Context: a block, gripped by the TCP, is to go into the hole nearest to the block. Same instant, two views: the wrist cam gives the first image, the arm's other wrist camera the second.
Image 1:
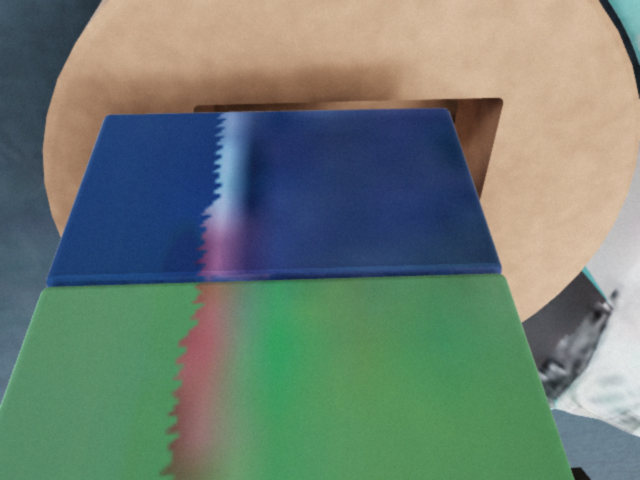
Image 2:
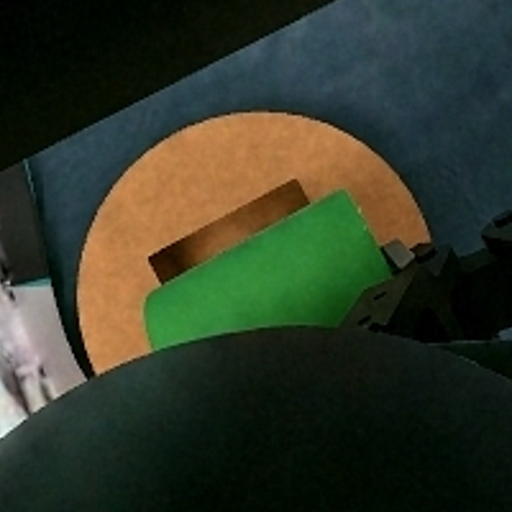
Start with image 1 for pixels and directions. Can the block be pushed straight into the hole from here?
Not yet. Swing the block's back end 5° closer to the camera, pivoting on its leading end. Shift the block 13.9 mm right and 10.0 mm farther from the camera. Then guide it straight in.
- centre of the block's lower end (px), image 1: x=284, y=228
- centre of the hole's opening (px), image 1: x=345, y=221
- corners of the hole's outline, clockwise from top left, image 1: x=192, y=105, x=504, y=97, x=454, y=303, x=226, y=313
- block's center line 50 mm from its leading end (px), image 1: x=285, y=458
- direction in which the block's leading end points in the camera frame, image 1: [-0.04, -0.73, 0.68]
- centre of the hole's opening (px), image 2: x=261, y=290
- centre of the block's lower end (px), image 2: x=305, y=300
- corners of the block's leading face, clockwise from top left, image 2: x=193, y=267, x=339, y=188, x=417, y=334, x=270, y=418
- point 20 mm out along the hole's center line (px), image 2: x=257, y=303
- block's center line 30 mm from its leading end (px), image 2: x=302, y=317
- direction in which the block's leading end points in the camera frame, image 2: [-0.05, 0.11, 0.99]
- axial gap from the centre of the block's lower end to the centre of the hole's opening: 12.4 mm
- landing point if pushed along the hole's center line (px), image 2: x=305, y=292
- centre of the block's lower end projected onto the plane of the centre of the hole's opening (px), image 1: x=284, y=193
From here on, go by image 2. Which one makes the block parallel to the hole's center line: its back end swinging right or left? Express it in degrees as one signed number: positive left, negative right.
-2
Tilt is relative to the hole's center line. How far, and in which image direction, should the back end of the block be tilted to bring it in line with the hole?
2° to the right
